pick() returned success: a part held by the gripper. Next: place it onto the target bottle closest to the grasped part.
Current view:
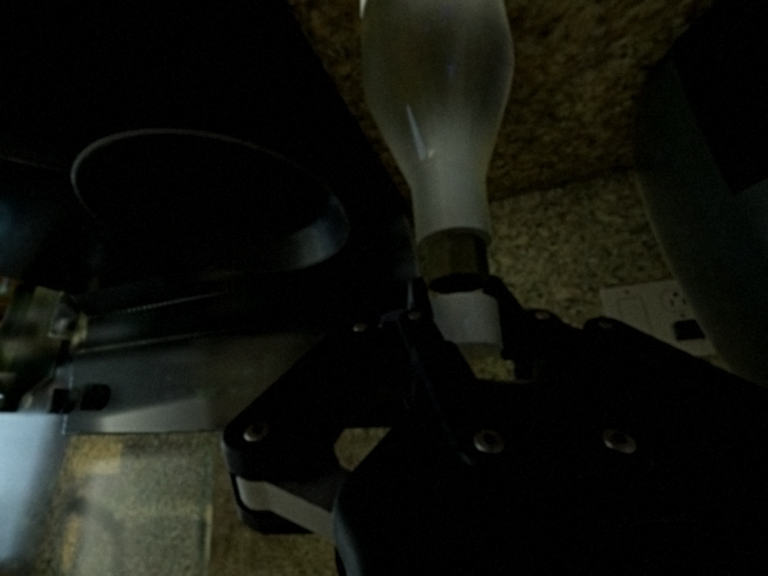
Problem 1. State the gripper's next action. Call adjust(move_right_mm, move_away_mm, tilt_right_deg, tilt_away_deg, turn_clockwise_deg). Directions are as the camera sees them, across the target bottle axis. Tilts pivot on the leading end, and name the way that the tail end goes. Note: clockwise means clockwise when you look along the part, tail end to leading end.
adjust(0.5, -11.3, 0, 4, 0)
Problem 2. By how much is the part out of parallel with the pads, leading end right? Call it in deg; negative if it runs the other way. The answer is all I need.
0
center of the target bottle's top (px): [458, 284]
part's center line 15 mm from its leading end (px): [463, 342]
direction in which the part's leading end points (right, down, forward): [-0.01, -0.90, 0.43]
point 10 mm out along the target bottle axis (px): [460, 308]
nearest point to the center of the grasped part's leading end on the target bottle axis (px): [459, 299]
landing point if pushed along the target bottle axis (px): [458, 293]
